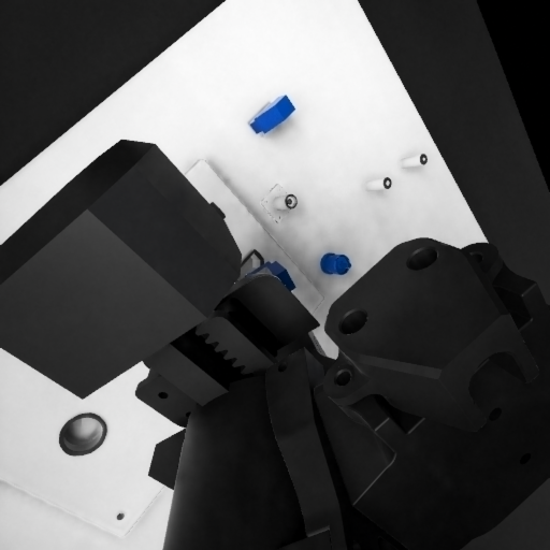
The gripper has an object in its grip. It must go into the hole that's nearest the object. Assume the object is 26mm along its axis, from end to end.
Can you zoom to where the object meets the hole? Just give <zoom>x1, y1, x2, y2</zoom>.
<zoom>180, 220, 290, 330</zoom>
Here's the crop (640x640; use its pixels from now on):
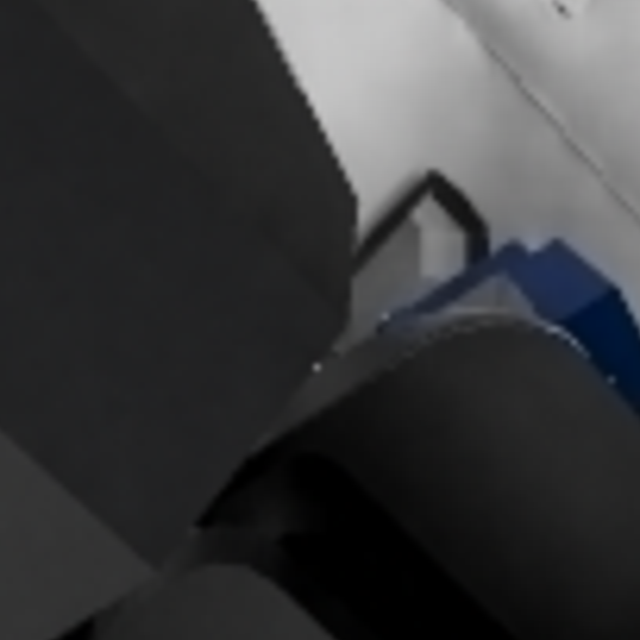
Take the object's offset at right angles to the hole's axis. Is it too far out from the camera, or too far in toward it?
Too far out from the camera, 4.0 mm.
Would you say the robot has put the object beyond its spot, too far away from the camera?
Yes
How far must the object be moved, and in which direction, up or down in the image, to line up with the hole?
1.3 mm up
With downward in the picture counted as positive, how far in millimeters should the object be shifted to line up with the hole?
-1.3 mm
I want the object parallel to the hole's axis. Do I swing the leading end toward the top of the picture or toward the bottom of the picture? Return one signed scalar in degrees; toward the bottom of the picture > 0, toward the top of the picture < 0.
14
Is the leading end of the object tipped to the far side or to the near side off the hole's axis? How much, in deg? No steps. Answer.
far side, 7°
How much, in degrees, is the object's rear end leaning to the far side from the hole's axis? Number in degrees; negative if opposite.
-7
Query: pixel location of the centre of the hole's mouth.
(403, 292)
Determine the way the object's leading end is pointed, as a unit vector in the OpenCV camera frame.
[-0.33, -0.30, 0.90]
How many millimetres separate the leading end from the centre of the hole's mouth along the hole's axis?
6.1 mm
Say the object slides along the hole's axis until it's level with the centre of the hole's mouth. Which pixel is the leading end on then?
(436, 311)
